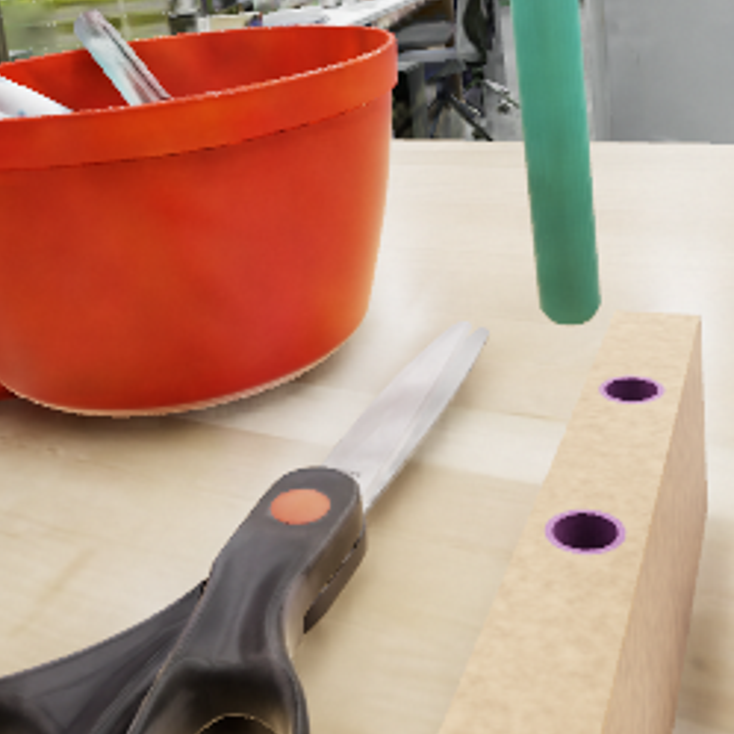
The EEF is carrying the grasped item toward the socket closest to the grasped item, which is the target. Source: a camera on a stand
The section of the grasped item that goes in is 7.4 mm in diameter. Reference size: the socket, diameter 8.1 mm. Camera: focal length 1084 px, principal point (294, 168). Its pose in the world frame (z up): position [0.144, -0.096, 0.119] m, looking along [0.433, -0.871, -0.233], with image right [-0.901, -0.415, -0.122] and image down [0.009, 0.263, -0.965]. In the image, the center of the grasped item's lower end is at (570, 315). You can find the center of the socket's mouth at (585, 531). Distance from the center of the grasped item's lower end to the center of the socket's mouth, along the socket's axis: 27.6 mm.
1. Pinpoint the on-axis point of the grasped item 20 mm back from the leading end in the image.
(557, 158)

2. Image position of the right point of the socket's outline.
(618, 531)

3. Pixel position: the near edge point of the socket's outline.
(586, 550)

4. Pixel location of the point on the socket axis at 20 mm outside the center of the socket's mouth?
(575, 383)

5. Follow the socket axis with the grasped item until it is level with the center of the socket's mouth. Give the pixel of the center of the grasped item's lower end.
(584, 518)

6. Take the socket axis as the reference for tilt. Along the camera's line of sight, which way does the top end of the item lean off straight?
Toward the camera

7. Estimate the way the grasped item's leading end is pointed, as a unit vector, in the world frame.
[0.00, -0.07, -1.00]

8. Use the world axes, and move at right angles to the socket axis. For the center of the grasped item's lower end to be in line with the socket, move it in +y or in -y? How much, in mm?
+y, 2.7 mm

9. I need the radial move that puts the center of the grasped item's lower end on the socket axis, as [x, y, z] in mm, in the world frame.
[-0.6, 2.7, 0.0]

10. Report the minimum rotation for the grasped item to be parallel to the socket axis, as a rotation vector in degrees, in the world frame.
[4, 0, 0]

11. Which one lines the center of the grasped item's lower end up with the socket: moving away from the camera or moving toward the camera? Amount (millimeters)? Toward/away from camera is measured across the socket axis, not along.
toward, 2.8 mm
